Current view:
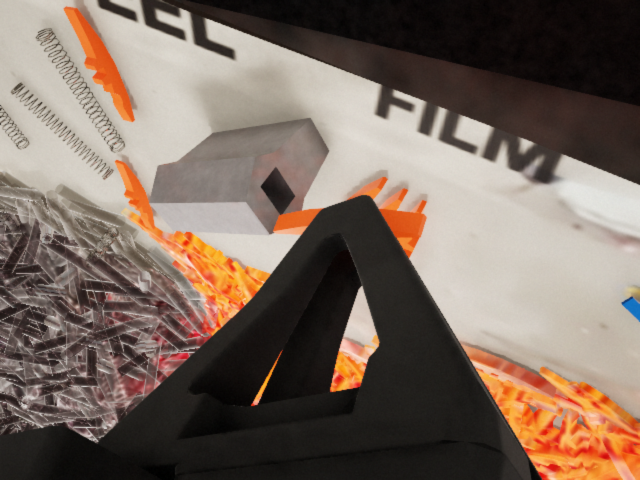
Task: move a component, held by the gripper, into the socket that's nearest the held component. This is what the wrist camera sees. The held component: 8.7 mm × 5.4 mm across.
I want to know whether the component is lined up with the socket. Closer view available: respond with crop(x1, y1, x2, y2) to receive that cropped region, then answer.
crop(170, 110, 360, 300)
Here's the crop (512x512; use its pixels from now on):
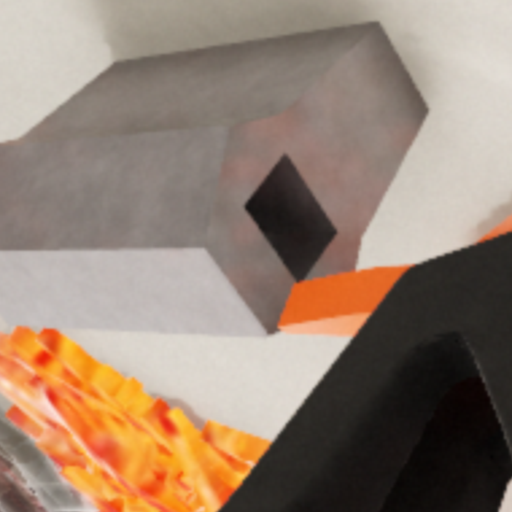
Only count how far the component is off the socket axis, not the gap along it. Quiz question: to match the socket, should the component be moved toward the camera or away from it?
Away from it
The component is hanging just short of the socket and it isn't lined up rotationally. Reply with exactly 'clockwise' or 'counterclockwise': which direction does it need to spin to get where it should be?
clockwise
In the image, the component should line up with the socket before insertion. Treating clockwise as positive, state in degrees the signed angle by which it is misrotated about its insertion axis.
-15°
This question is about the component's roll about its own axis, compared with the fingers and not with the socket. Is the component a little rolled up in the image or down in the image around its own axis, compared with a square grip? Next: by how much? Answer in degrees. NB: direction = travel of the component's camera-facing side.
Down, 12°
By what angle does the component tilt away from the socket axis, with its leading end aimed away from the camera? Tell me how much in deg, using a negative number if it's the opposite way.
0
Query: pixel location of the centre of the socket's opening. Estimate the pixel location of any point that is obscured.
(292, 219)
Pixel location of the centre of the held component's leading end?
(289, 307)
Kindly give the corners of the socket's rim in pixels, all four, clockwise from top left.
(285, 152), (337, 231), (299, 285), (243, 206)
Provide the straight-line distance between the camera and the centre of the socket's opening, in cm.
16.3 cm
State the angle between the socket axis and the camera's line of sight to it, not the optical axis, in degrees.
45°
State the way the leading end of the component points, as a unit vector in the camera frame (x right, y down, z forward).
[-0.76, -0.03, 0.65]
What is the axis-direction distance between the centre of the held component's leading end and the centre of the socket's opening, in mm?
5.8 mm
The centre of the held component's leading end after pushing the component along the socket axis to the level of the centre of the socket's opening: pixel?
(252, 306)
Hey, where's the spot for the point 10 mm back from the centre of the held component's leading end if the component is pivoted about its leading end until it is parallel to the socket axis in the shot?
(357, 309)
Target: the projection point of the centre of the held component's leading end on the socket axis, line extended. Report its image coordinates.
(329, 218)
